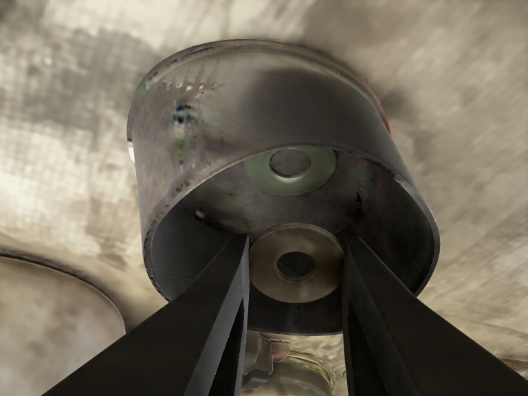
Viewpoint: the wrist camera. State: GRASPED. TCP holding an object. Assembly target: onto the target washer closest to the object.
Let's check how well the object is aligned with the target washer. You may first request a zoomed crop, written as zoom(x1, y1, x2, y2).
zoom(130, 100, 410, 380)
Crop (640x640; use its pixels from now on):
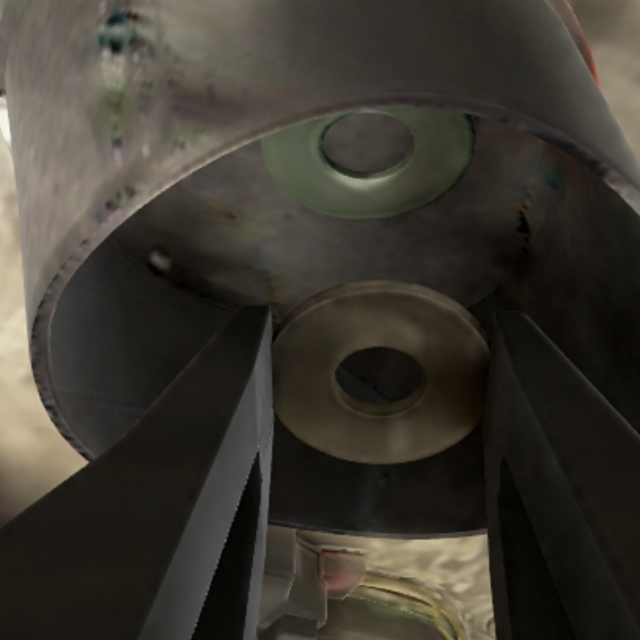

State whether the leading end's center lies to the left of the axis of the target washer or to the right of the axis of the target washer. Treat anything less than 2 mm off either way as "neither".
neither

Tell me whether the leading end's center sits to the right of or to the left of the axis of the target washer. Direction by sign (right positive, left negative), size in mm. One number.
0

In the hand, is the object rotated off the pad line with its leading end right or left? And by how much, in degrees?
0°

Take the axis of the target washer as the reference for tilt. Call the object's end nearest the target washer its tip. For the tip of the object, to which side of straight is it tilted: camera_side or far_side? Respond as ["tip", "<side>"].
["tip", "far_side"]

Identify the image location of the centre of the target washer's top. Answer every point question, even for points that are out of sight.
(368, 147)

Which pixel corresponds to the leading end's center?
(379, 369)

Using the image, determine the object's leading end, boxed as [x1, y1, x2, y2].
[265, 278, 495, 451]

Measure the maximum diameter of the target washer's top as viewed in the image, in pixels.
216

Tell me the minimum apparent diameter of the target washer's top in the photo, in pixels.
157

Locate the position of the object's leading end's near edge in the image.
(377, 277)

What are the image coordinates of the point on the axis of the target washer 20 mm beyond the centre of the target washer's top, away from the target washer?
(372, 271)

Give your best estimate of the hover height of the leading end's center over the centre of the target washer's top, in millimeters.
33
